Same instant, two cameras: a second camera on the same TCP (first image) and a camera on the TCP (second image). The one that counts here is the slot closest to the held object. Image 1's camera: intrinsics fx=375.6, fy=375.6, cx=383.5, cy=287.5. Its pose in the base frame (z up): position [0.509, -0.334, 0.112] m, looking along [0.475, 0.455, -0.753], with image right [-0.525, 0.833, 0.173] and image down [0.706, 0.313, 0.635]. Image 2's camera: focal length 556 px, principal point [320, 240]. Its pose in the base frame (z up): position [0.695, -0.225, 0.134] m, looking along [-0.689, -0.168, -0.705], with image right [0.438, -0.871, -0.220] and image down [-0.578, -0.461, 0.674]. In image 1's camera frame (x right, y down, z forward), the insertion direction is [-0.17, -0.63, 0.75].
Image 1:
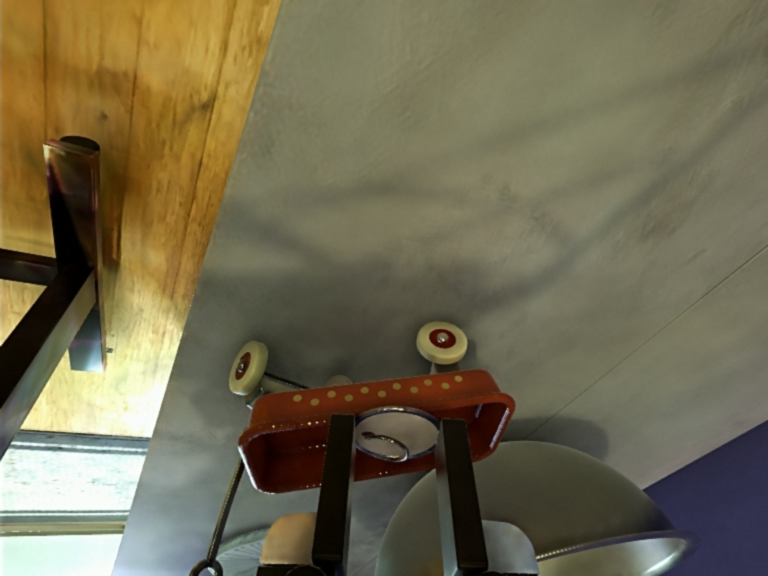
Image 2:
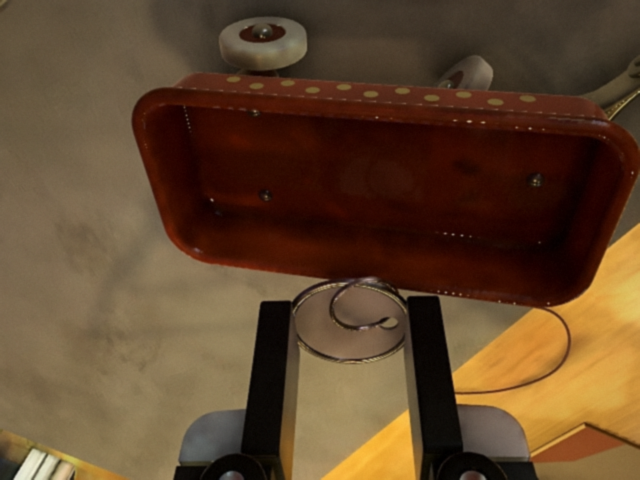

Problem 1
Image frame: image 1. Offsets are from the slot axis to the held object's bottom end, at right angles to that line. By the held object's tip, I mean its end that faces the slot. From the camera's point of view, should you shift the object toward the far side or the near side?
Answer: The far side
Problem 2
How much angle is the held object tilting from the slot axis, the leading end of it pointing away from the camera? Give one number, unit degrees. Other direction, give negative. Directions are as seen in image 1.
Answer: 1
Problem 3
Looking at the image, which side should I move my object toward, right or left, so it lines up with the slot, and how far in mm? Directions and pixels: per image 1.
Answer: Left, 5 mm
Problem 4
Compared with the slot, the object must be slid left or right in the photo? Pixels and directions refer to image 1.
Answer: Left
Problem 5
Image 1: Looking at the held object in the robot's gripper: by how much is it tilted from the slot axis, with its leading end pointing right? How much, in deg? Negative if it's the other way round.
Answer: 11
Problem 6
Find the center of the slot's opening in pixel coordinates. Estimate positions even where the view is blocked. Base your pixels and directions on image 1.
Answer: [383, 449]
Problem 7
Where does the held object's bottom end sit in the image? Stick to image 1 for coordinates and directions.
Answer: [393, 429]
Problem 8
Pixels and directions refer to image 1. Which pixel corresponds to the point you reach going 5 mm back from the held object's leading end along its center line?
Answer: [393, 444]
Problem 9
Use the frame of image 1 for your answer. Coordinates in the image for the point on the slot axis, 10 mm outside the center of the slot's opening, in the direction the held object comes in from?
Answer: [388, 475]
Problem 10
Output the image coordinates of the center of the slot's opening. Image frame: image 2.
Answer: [362, 209]
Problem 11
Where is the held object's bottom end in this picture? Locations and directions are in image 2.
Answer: [353, 316]
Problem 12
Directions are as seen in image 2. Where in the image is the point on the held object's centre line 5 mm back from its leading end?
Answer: [353, 333]
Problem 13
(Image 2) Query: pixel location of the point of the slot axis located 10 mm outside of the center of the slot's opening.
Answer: [353, 240]
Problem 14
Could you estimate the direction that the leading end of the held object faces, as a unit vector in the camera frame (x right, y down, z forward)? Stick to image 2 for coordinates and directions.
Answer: [0.03, -0.68, 0.73]
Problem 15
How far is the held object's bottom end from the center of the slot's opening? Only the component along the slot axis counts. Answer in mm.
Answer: 8 mm
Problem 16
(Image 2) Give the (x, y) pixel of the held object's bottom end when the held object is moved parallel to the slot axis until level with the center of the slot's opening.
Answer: [359, 293]
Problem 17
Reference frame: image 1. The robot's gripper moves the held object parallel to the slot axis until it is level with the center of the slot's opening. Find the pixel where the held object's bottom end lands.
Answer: [389, 408]
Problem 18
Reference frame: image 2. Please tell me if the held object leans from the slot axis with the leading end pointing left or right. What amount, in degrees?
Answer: 11° left
